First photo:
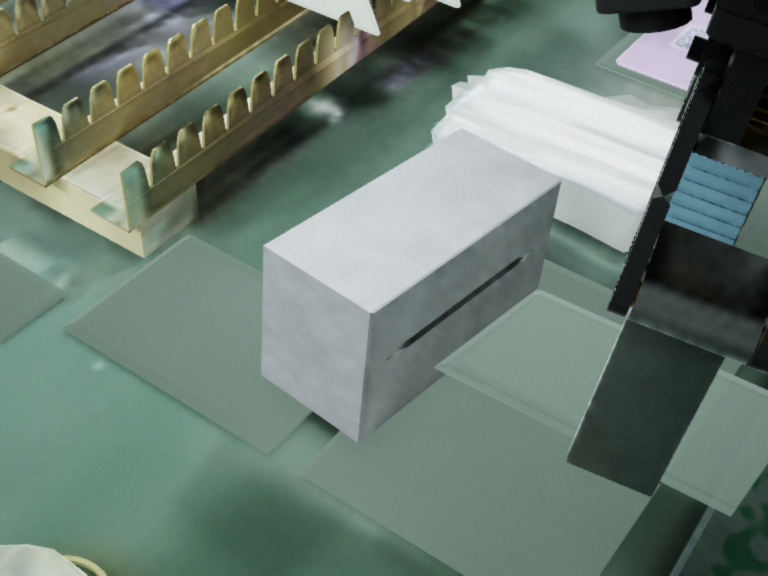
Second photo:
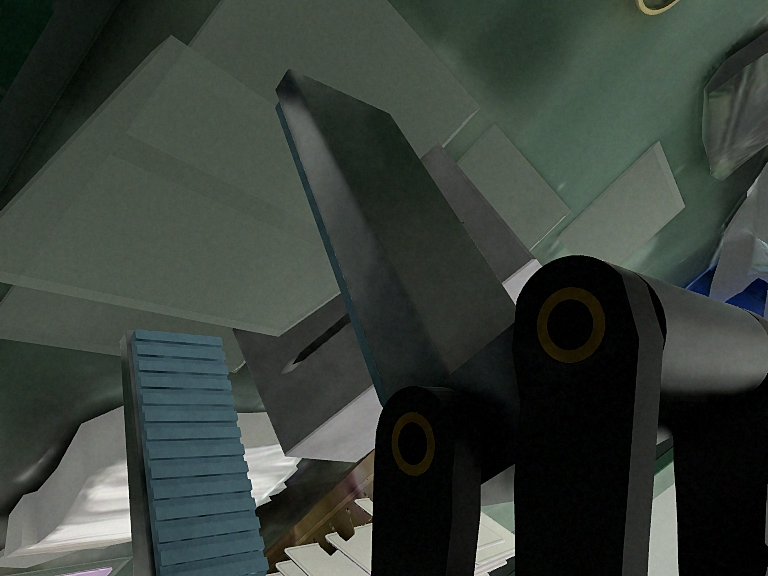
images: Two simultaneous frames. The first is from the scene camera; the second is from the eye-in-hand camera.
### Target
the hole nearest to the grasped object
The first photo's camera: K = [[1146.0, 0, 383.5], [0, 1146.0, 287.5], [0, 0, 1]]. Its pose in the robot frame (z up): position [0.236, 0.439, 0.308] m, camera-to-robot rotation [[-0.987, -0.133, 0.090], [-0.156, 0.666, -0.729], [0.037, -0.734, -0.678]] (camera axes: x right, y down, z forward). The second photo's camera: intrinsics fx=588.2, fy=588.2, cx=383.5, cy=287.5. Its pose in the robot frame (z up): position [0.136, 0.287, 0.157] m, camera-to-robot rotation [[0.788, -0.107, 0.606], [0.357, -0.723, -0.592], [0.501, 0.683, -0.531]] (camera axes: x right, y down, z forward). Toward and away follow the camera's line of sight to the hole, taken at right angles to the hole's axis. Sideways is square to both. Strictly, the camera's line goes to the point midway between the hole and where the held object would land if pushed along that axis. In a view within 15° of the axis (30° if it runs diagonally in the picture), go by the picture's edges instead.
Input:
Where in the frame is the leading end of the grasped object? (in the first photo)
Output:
[488, 325]
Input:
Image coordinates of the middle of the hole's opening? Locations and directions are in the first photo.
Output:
[464, 300]
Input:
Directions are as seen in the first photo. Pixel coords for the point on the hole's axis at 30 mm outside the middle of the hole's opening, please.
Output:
[542, 347]
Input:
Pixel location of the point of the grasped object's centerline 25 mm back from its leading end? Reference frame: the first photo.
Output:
[559, 358]
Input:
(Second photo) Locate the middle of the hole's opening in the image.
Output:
[367, 302]
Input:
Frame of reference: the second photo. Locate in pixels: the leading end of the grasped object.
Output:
[355, 282]
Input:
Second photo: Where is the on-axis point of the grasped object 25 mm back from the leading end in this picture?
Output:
[301, 262]
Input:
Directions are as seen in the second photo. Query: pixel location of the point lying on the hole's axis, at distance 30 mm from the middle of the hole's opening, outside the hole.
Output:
[310, 272]
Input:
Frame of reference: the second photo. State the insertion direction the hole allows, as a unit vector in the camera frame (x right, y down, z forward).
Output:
[0.48, 0.29, 0.83]
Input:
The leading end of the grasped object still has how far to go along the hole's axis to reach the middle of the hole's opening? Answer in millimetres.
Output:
12.4 mm
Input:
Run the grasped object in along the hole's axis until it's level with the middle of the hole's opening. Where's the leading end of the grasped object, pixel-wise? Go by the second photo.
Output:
[376, 294]
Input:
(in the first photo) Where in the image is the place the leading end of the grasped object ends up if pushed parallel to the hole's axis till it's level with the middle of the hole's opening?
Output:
[457, 306]
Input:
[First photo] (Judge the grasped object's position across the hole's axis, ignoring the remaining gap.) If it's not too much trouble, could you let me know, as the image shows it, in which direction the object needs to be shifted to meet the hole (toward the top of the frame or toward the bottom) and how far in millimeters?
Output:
Toward the top of the frame, 2.8 mm
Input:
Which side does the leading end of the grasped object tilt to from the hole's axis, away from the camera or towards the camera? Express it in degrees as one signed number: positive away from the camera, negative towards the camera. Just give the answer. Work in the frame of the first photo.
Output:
-1
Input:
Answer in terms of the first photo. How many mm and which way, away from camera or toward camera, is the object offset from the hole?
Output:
2.6 mm toward the camera.
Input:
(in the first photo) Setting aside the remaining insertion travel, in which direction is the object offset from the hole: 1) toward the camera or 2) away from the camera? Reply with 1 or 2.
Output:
1
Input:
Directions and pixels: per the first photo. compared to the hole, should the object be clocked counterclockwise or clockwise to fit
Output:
counterclockwise
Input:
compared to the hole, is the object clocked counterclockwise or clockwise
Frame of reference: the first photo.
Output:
clockwise
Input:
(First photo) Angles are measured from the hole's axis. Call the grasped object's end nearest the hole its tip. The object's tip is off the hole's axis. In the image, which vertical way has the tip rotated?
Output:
Down
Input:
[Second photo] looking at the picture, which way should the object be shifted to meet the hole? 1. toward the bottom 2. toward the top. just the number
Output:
1
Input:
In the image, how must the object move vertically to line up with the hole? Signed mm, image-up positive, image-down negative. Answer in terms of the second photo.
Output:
-3.5 mm
